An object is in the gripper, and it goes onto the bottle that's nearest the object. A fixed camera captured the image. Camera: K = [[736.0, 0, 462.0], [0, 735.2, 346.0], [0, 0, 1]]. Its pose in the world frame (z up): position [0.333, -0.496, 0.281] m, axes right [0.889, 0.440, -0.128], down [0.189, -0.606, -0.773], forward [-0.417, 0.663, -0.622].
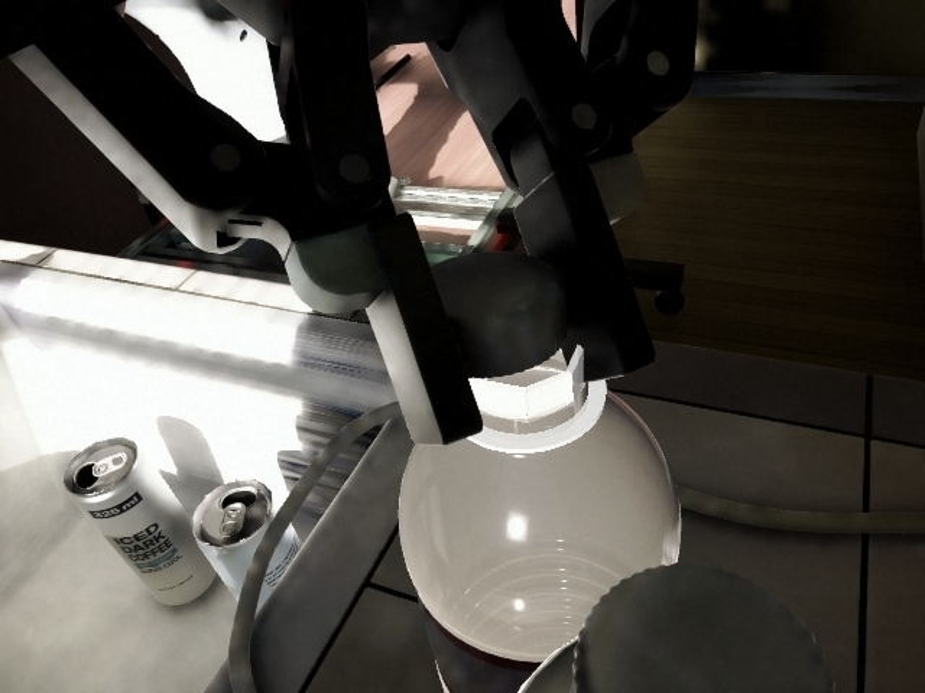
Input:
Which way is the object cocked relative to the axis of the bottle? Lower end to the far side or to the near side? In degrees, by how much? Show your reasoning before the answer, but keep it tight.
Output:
If it were straight, the object would be seen about 52° from end-on
It's seen about 59° from end-on
Its back end leans 59 - 52 = 7° to the far side, so its lower end points to the near side
Answer: near side, 7 degrees
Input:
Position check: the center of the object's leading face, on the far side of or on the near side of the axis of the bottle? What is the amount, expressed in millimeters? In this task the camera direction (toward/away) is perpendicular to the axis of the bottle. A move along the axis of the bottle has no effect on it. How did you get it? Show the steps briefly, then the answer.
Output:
Lower end at (488, 335), bottle at (520, 348)
Gap along the axis ≈ 2.0 mm
Pushed straight on, it lands at (489, 343)
Its miss has a component of 8.0 px to the far side
Scale that way ≈ 3.28 px/mm
Offset = 8.0 / 3.28 = 2.4 mm
Answer: far side, 2.4 mm
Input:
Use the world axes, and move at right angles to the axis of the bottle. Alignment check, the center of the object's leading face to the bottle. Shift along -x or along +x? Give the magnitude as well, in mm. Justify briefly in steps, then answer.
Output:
Move right ≈ 5.8 mm, along [0.88, 0.47, 0.00]
Move to the far side ≈ -2.5 mm, along [-0.47, 0.88, 0.00]
x: 5.8 × 0.88 + -2.5 × -0.47 = 6.3 mm
Answer: +x, 6.3 mm
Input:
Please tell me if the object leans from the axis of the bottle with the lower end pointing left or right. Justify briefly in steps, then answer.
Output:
Lower end at (488, 335)
10 mm back along its center line: (483, 289)
If it were straight, that would be at (482, 292)
The difference has a component of 1.5 px right
At about 5.46 px/mm, that's 1.5 / 5.46 = 0.3 mm
Its back end leans asin(0.3 / 10) = 2° that way, so its lower end points left
Answer: left
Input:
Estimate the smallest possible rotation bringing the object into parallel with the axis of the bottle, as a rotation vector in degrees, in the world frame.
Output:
[7, 2, 0]
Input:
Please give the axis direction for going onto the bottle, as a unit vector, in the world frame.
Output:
[0.00, 0.00, -1.00]
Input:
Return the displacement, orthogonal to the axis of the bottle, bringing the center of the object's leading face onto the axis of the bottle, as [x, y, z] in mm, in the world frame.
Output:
[6.3, 0.6, 0.0]
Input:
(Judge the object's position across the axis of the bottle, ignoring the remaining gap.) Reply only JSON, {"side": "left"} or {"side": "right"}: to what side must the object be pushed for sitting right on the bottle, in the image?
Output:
{"side": "right"}
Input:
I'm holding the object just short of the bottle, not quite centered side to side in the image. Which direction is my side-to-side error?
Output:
Leftward.
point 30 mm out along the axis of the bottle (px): (506, 207)
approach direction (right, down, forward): [0.13, 0.77, 0.62]
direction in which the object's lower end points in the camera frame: [0.10, 0.85, 0.52]
